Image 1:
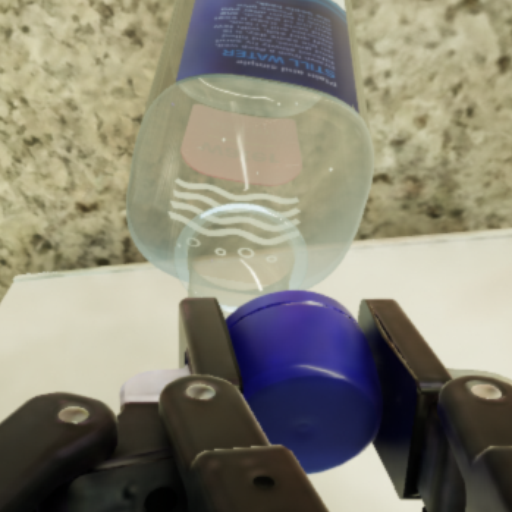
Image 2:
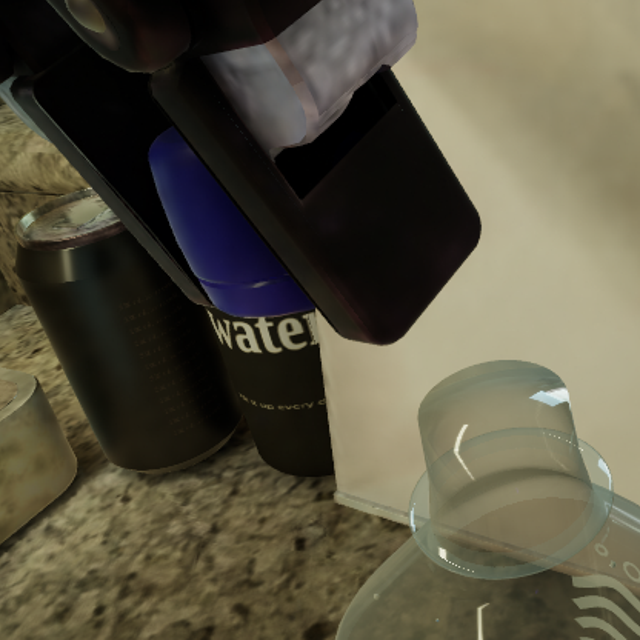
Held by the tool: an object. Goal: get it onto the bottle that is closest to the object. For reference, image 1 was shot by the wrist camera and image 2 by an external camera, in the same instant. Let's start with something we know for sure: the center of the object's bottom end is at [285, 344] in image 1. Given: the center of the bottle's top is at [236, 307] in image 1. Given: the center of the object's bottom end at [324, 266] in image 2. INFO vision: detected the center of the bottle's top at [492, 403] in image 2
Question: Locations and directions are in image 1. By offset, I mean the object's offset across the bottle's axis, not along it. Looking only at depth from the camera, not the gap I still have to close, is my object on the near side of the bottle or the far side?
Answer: It's on the near side.

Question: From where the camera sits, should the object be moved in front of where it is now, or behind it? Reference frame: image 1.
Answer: behind

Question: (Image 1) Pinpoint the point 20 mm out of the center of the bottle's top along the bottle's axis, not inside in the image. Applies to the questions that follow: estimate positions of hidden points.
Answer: [232, 365]

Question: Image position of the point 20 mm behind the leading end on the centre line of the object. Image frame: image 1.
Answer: [301, 420]

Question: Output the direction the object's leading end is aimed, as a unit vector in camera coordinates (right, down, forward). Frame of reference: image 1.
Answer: [-0.02, -0.64, 0.77]

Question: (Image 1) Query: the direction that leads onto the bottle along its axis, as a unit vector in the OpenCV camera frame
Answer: [0.13, -0.63, 0.77]

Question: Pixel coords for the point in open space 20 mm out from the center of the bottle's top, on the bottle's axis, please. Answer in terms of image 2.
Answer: [471, 290]

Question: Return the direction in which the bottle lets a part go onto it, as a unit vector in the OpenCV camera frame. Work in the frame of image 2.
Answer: [0.12, 0.87, 0.49]

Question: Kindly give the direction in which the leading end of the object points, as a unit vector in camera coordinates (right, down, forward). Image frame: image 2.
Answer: [0.23, 0.89, 0.39]

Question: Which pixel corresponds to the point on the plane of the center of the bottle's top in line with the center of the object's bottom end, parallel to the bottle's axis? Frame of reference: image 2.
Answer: [373, 443]

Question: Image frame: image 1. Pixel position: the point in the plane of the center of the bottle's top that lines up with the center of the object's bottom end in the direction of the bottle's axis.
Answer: [285, 255]

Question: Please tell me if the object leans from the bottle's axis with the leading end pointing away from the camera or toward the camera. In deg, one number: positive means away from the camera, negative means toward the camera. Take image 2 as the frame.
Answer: -7
